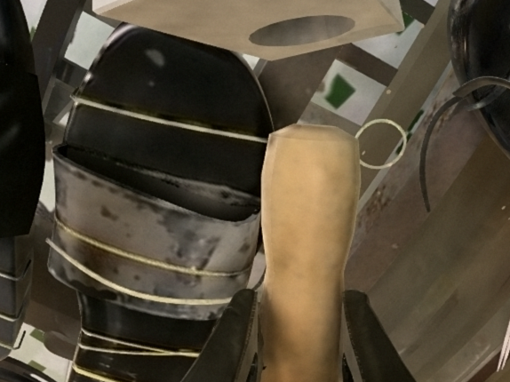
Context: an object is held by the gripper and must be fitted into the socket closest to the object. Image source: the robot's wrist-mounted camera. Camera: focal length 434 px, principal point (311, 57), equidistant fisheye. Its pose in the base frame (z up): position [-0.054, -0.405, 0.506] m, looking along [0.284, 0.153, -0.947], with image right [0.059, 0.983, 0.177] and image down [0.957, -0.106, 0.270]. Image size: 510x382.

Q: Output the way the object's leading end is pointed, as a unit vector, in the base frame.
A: [-0.92, 0.18, -0.35]

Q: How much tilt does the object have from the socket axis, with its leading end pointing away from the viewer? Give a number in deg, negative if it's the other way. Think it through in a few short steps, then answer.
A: If it were straight, the object would be seen about 88° from end-on
It's seen about 93° from end-on
Its back end leans 93 - 88 = 5° away from the viewer, so its leading end points toward the viewer
Answer: -5

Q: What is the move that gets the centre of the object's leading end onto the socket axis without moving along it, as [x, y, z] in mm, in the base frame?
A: [-1.8, -0.2, 3.4]

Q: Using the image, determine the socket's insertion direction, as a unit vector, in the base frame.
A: [-0.88, -0.02, -0.47]

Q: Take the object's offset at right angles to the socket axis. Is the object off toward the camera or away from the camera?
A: away from the camera

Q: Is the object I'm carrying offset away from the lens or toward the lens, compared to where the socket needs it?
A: It's offset away from the lens.
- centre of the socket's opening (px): (302, 32)
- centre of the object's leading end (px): (314, 125)
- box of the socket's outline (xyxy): [248, 15, 355, 46]
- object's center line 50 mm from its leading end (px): (301, 326)
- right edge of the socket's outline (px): (355, 24)
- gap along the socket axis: 20.6 mm
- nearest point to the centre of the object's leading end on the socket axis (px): (316, 124)
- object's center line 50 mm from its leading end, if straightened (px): (347, 331)
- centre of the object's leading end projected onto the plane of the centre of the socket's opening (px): (301, 36)
